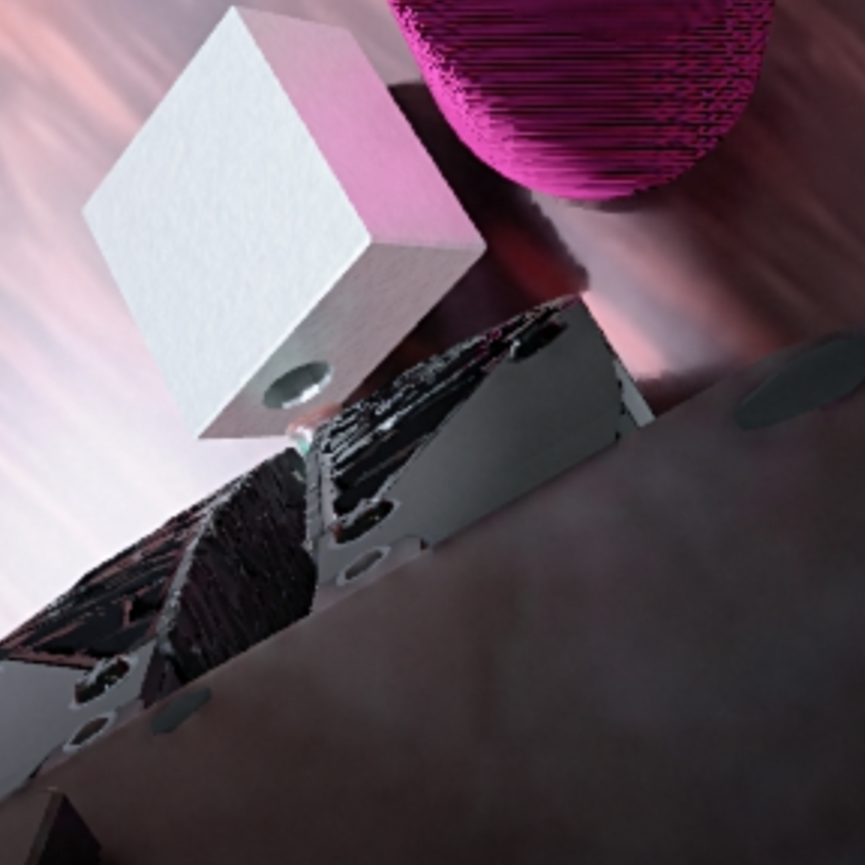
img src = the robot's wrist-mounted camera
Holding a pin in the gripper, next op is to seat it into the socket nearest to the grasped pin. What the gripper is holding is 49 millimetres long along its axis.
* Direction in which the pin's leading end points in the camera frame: [-0.48, -0.82, 0.30]
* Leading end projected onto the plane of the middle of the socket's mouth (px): [301, 397]
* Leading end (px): [312, 417]
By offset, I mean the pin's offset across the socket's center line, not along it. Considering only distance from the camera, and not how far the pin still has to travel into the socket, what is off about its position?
It is too far from the camera
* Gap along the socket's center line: 2.9 mm
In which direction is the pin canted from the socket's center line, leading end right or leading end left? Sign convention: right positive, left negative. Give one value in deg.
-1.2
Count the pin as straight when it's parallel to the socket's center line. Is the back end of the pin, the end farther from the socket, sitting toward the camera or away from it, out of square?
Away from it
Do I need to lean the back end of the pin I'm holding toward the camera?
Yes.
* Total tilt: 12.2°
